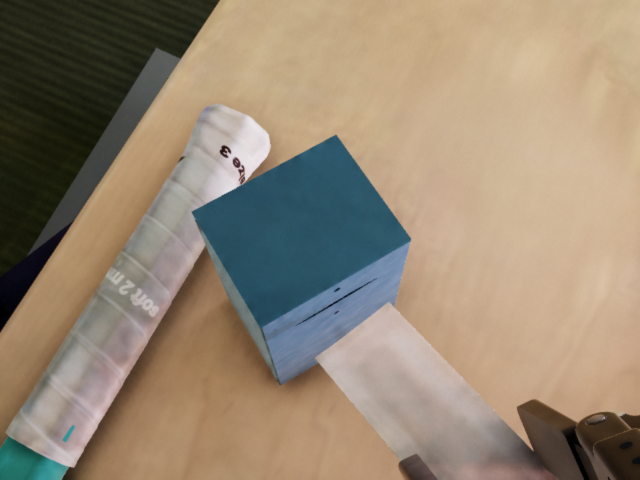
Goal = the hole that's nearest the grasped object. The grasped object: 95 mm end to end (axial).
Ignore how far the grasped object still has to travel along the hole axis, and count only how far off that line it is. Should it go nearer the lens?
No
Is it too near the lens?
Yes
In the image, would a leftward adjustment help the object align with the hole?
No
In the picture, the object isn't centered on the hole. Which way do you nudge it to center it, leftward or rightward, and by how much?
Rightward, 0.8 mm
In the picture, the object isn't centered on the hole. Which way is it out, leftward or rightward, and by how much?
Leftward, 0.8 mm
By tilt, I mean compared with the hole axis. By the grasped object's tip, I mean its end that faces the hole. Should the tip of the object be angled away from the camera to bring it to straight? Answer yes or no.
no
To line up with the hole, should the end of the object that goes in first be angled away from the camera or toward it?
toward
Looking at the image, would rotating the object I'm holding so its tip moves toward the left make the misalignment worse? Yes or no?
Yes
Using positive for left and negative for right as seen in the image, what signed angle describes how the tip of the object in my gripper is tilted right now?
8°
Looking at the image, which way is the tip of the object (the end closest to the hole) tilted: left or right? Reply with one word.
left
